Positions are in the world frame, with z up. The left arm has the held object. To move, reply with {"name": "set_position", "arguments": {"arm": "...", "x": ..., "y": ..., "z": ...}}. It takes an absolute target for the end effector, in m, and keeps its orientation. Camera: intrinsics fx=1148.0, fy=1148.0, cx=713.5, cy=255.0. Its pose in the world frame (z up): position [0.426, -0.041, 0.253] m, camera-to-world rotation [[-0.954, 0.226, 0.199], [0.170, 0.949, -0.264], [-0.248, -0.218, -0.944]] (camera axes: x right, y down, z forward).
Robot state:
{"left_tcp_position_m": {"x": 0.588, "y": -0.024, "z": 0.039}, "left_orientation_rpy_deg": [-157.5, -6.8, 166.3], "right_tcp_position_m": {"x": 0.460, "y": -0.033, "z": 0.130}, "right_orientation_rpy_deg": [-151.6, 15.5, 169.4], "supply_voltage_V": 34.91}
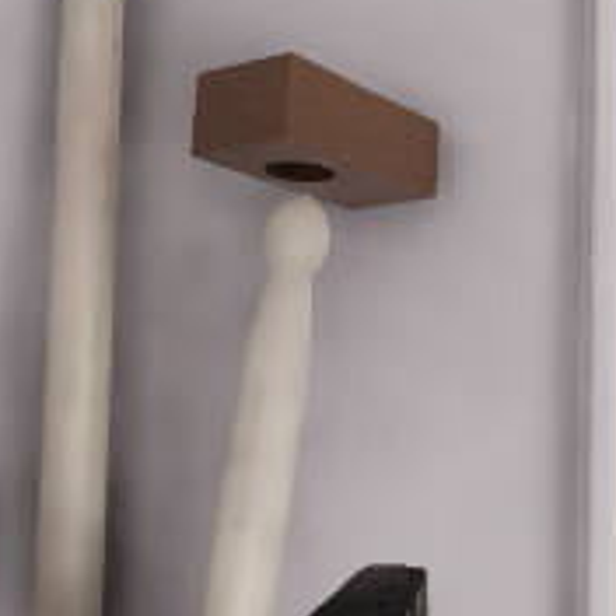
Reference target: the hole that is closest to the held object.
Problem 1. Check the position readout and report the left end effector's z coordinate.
0.039 m
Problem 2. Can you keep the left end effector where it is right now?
{"name": "set_position", "arguments": {"arm": "left", "x": 0.588, "y": -0.024, "z": 0.039}}
